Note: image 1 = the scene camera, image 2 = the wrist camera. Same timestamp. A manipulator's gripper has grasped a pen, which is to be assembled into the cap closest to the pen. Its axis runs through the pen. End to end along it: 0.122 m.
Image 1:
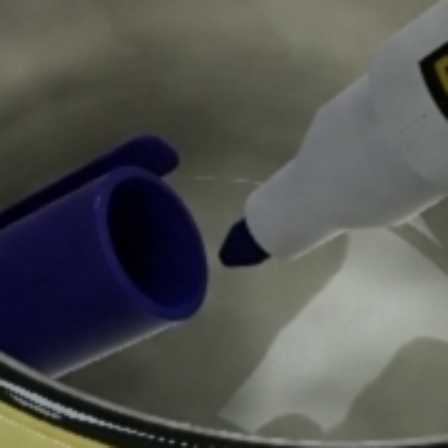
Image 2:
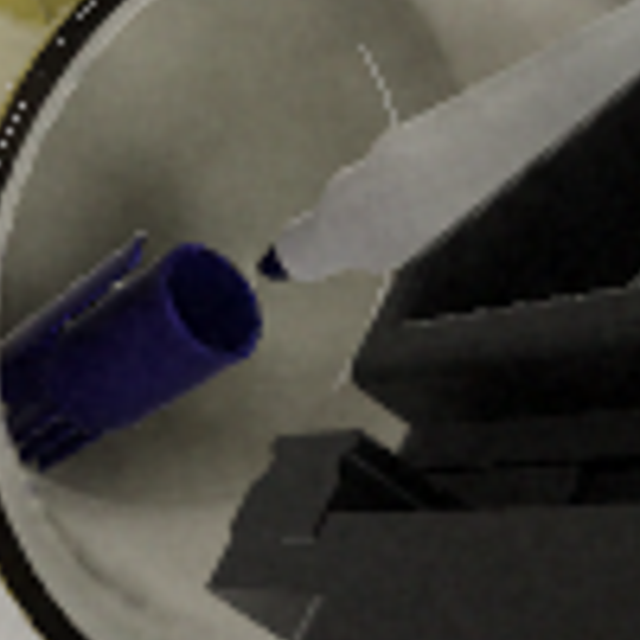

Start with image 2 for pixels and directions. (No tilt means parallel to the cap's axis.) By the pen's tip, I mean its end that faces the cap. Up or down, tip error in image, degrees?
Up 5°
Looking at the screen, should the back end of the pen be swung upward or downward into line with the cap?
upward
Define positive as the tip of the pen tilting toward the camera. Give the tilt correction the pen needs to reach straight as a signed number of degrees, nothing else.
9
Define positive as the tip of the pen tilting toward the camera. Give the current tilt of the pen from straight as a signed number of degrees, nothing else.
-9
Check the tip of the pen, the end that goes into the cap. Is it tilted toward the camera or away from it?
Away from it
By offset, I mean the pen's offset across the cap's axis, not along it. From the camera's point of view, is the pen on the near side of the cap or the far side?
The far side.
